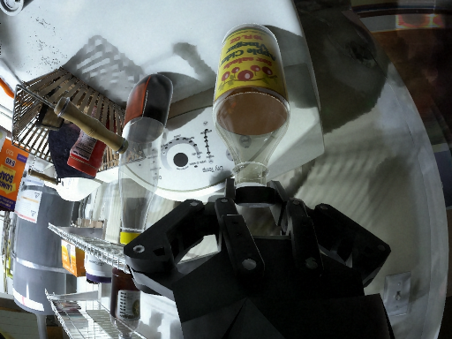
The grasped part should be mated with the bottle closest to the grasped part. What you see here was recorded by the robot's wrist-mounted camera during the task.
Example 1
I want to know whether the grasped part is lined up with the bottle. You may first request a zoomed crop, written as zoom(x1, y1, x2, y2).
zoom(200, 150, 300, 250)
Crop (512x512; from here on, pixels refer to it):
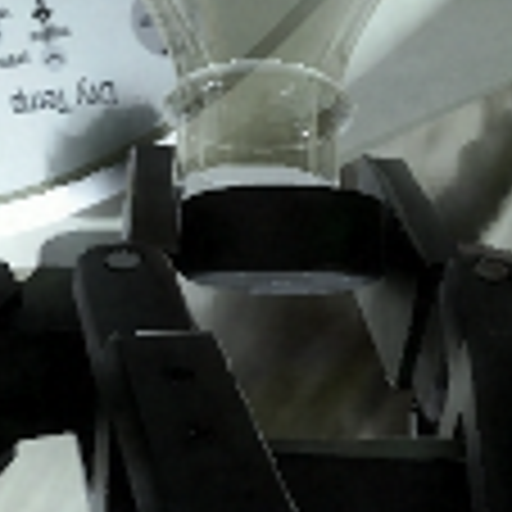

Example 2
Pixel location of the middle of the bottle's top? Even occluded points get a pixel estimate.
(256, 190)

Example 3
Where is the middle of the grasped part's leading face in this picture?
(283, 205)

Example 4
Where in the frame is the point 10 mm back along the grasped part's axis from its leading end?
(282, 271)

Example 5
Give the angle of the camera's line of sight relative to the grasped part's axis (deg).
79

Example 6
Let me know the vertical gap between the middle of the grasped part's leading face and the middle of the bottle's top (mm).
2

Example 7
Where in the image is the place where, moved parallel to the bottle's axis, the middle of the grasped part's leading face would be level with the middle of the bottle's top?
(283, 195)

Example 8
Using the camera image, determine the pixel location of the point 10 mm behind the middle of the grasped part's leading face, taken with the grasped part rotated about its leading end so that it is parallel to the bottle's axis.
(281, 270)

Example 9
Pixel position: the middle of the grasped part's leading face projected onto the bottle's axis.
(256, 200)

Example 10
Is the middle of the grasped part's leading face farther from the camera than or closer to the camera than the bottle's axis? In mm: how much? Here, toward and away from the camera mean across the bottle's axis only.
Unclear from this view: somewhere between 1 mm farther and 11 mm farther. I'd look again from closer, or from another side.

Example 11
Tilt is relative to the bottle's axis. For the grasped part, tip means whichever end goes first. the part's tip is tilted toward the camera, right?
yes

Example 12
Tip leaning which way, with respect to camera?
Toward the camera.

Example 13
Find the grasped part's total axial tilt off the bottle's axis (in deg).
4
